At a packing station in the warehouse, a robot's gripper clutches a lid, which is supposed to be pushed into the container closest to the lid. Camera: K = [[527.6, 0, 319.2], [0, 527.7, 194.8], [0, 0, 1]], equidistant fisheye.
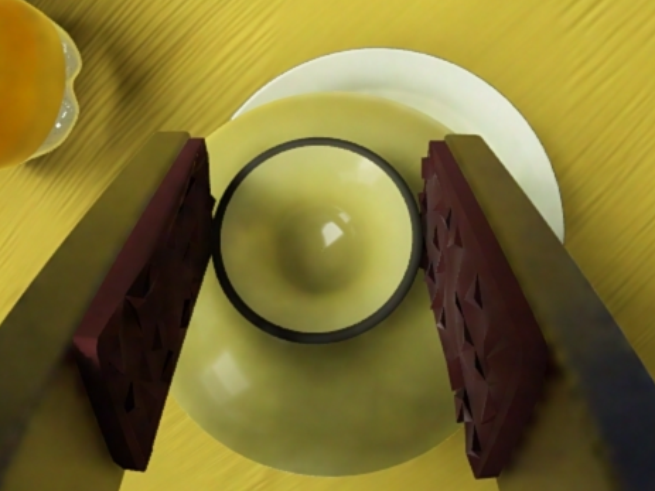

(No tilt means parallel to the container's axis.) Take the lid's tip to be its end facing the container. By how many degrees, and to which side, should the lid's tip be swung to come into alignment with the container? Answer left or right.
2.6 degrees, right

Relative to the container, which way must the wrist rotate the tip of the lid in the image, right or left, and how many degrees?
Right, 2.6 degrees
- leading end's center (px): (329, 274)

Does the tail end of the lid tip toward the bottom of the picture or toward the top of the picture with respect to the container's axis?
up

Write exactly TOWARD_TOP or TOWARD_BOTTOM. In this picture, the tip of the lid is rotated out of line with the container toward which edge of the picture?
TOWARD_BOTTOM

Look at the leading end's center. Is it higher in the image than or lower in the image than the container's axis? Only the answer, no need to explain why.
lower

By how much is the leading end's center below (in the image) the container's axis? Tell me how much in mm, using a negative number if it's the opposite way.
2.8
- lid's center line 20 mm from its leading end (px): (321, 252)
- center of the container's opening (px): (376, 241)
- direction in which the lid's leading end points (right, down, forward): [0.08, 0.31, 0.95]

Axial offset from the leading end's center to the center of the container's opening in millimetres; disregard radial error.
Unclear from nearly end-on: about 20 to 33 mm. A look from the side would settle it.
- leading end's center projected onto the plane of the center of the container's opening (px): (341, 252)
